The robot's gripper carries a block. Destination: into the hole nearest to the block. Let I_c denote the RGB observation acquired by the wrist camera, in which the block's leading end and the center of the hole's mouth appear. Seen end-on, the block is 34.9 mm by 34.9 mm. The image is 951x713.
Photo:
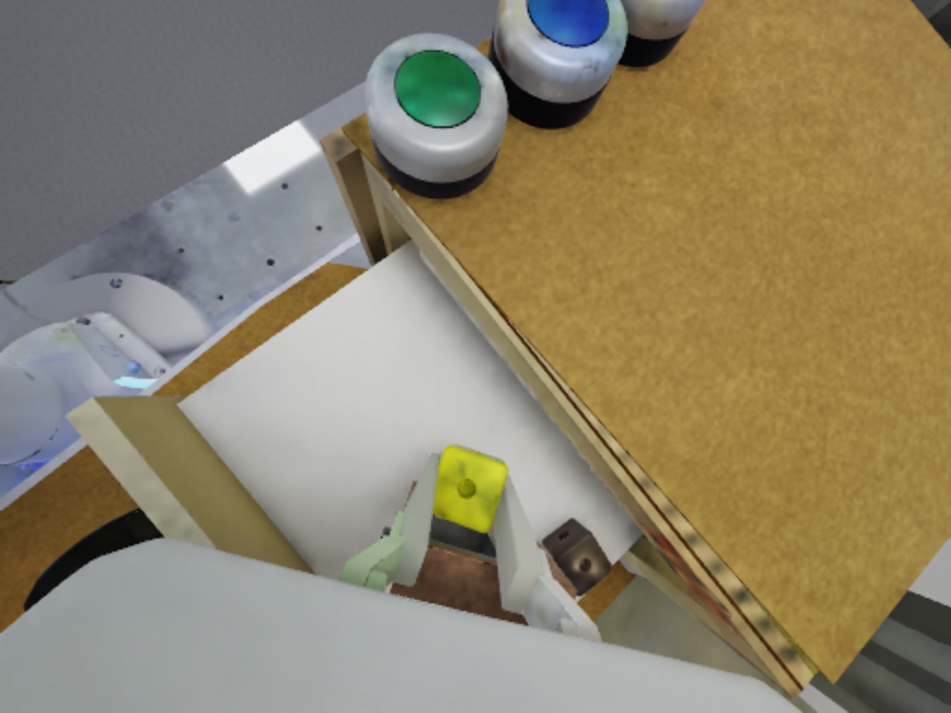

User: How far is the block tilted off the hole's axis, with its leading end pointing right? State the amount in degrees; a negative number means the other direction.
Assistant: -1
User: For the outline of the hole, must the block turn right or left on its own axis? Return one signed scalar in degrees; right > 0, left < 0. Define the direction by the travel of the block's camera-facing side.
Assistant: 11
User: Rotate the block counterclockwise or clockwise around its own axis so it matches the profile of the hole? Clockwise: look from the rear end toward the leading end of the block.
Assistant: counterclockwise
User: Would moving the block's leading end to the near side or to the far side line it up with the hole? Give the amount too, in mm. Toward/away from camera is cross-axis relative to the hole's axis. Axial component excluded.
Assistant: Can't tell exactly from this view: somewhere between 2.0 mm to the far side and 15.0 mm to the far side. I'd look again from closer, or from another side.
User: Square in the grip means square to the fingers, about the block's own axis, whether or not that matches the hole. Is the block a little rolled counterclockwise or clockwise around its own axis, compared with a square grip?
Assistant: clockwise
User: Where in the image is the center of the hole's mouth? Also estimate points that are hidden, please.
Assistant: (461, 535)
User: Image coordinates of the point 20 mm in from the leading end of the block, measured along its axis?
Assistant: (469, 479)
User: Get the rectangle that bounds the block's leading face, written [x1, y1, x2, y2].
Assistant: [423, 499, 487, 536]
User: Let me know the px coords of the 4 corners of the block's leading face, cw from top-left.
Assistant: (432, 499), (487, 519), (487, 536), (423, 512)
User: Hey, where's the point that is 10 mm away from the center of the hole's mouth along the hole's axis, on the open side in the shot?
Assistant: (467, 516)
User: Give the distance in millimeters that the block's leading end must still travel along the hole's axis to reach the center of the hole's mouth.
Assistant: 9.7 mm
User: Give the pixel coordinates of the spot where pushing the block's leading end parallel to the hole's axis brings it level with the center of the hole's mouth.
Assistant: (451, 534)
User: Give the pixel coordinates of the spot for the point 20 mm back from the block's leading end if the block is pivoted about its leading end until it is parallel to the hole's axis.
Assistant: (469, 479)
